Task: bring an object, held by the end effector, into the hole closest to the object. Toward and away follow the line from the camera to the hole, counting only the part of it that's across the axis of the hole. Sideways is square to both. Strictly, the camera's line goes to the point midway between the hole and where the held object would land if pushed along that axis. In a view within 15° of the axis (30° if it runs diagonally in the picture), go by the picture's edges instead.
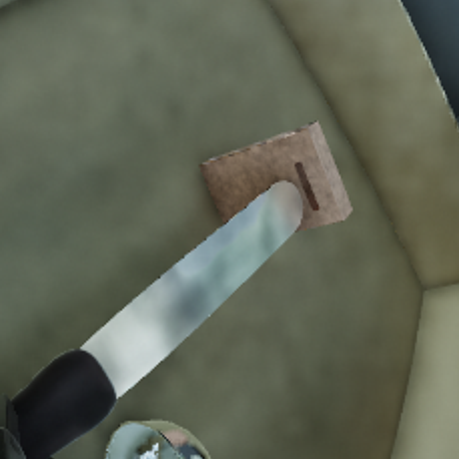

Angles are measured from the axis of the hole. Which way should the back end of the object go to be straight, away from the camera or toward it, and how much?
Toward the camera, 6 degrees.
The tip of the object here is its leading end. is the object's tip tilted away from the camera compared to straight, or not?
no
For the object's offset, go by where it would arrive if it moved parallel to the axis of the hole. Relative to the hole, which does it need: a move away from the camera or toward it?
toward
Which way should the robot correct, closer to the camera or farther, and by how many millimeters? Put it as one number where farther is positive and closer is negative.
-6.0 mm
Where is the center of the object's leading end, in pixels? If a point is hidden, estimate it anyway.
[299, 193]
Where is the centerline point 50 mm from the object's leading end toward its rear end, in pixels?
[251, 238]
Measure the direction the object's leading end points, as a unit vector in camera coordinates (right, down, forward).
[0.59, -0.33, 0.74]
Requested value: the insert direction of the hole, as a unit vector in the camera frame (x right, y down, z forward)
[0.54, -0.26, 0.80]
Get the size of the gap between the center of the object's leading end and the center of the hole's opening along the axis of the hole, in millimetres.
1.1 mm
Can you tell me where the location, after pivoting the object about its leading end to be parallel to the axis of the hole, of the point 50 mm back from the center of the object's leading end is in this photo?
[257, 232]
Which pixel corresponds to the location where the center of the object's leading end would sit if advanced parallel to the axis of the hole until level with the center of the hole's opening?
[300, 193]
